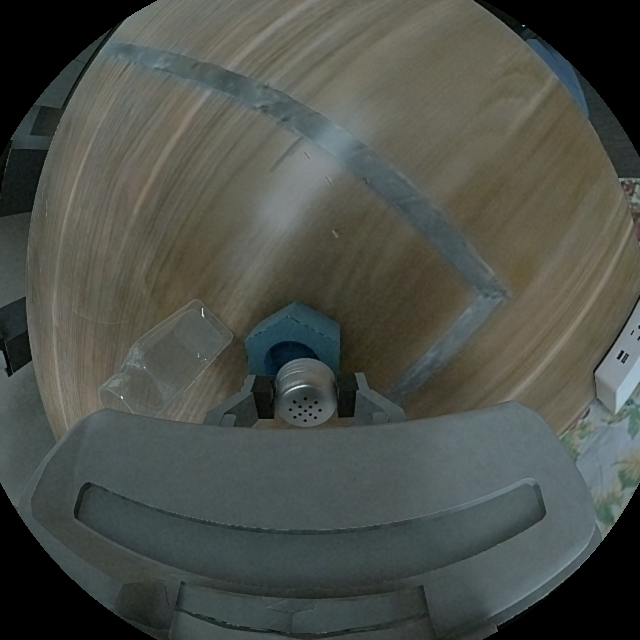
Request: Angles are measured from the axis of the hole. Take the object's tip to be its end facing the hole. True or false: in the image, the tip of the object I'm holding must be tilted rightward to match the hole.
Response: True
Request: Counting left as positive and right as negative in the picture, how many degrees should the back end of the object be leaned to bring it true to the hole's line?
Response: 6°
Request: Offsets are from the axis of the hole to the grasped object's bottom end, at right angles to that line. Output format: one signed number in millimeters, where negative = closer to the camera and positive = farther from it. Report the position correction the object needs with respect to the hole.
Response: -1.6
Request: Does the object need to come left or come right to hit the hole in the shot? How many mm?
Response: Left, 9.9 mm
